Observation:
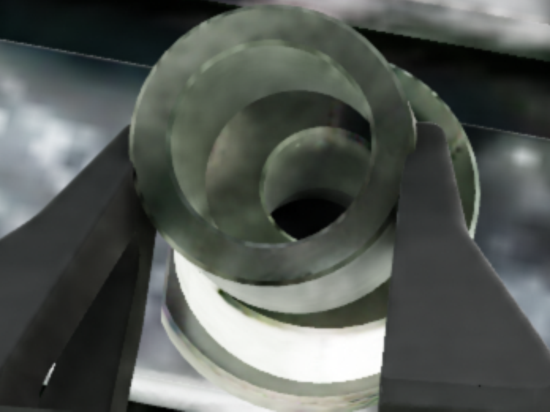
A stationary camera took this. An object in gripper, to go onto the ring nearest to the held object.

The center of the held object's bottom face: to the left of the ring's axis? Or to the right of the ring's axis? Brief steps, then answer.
Leading end at (298, 182), ring at (325, 187)
Gap along the axis ≈ 6.9 mm
Pushed straight on, it lands at (297, 202)
Its miss has a component of 27.6 px to the left
Scale that way ≈ 7.67 px/mm
Offset = 27.6 / 7.67 = 3.6 mm
Final answer: Left
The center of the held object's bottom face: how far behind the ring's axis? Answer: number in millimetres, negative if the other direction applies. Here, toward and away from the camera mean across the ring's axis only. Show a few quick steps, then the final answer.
Leading end at (298, 182), ring at (325, 187)
Gap along the axis ≈ 6.9 mm
Pushed straight on, it lands at (297, 202)
Its miss has a component of 16.7 px toward the viewer
Scale that way ≈ 7.1 px/mm
Offset = 16.7 / 7.1 = 2.4 mm
Final answer: -2.4
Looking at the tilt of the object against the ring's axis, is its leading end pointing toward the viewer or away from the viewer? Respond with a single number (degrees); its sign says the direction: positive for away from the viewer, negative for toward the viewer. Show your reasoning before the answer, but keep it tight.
Leading end at (298, 182)
30 mm back along its center line: (272, 147)
If it were straight, that would be at (304, 87)
The difference has a component of 58.0 px toward the viewer
At about 7.67 px/mm, that's 58.0 / 7.67 = 7.6 mm
Its upper end leans asin(7.6 / 30) = 15° that way, so its leading end points away from the viewer
Final answer: +15
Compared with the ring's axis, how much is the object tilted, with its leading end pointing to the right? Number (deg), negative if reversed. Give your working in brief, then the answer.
Leading end at (298, 182)
30 mm back along its center line: (272, 147)
If it were straight, that would be at (304, 87)
The difference has a component of 26.9 px to the left
At about 8.37 px/mm, that's 26.9 / 8.37 = 3.2 mm
Its upper end leans asin(3.2 / 30) = 6° that way, so its leading end points to the right
Final answer: +6
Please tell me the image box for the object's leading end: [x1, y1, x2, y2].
[167, 52, 430, 313]
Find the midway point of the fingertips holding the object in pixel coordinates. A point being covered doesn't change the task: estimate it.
(285, 160)
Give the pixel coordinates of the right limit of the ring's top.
(481, 199)
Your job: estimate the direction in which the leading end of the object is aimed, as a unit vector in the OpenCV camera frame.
[0.14, 0.19, 0.97]
